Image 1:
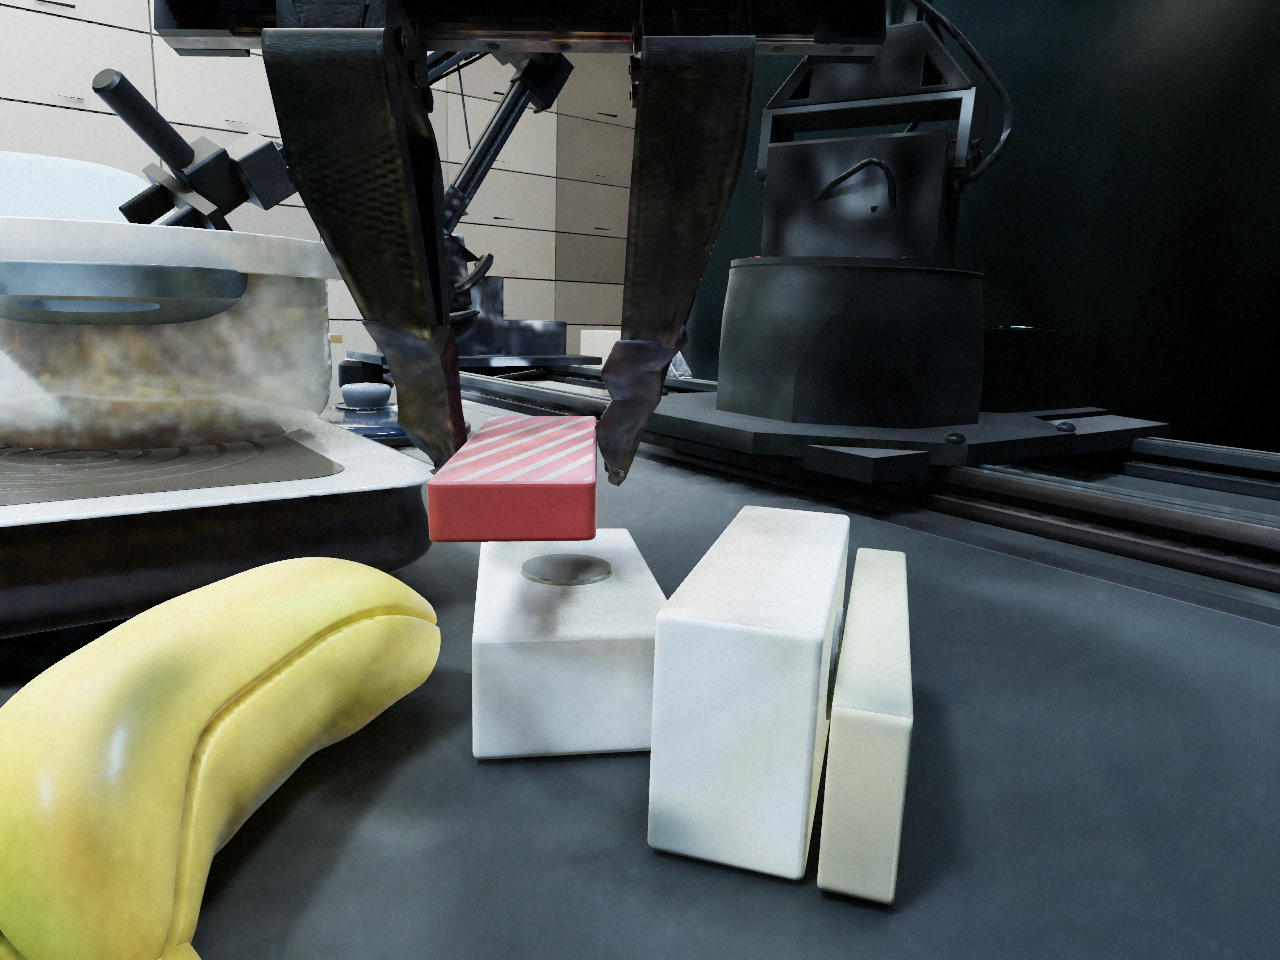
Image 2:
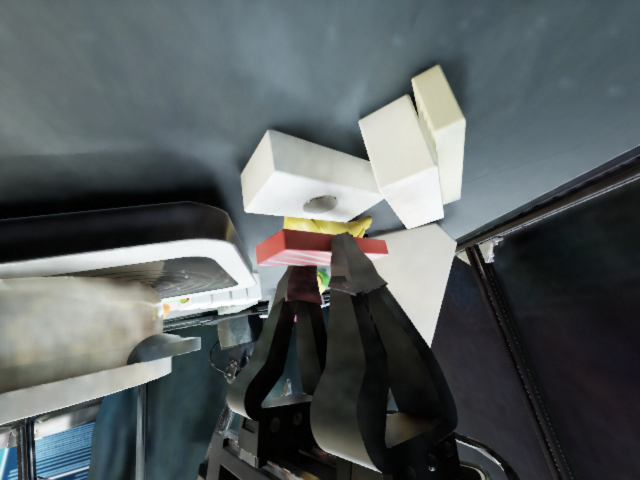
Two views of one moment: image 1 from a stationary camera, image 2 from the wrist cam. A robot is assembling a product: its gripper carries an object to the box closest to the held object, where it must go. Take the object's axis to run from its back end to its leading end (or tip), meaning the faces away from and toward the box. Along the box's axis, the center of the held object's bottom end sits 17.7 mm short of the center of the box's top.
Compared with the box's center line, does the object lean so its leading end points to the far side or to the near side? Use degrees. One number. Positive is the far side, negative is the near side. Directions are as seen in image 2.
-1
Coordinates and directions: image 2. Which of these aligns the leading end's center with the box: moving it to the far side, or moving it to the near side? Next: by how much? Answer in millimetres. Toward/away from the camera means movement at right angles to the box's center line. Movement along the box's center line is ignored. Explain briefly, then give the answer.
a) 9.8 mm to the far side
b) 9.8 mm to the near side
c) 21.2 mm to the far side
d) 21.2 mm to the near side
Image 2: leading end at (328, 243), box at (321, 205)
Image 1: leading end at (531, 488), box at (567, 566)
Let g be the gap along the axis, d the offset away from image 2's camera, and s the offset to the right in image 2
s ≈ -0.3 mm
In image 2 it looks 20.1 mm out along the axis: 0.9 g + 0.43 d = 20.1
In image 1 it looks -7.1 mm across the axis (right is positive): -0.7 d + 0.71 s = -7.1
Solving: g = 17.6 mm, d = 9.8 mm
=> b
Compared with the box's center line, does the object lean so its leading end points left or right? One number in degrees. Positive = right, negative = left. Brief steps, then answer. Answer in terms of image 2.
Leading end at (328, 243)
10 mm back along its center line: (331, 260)
If it were straight, that would be at (332, 260)
The difference has a component of 0.4 px left
At about 1.9 px/mm, that's 0.4 / 1.9 = 0.2 mm
Its back end leans asin(0.2 / 10) = 1° that way, so its leading end points right
=> 1
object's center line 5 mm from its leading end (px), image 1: (531, 463)
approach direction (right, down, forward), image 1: [-0.03, 0.98, 0.20]
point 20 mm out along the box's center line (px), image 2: (328, 241)
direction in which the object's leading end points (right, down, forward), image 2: [-0.17, -0.94, 0.28]
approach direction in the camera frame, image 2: [-0.19, -0.93, 0.30]
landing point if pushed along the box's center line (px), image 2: (322, 213)
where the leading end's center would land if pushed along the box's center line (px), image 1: (531, 576)
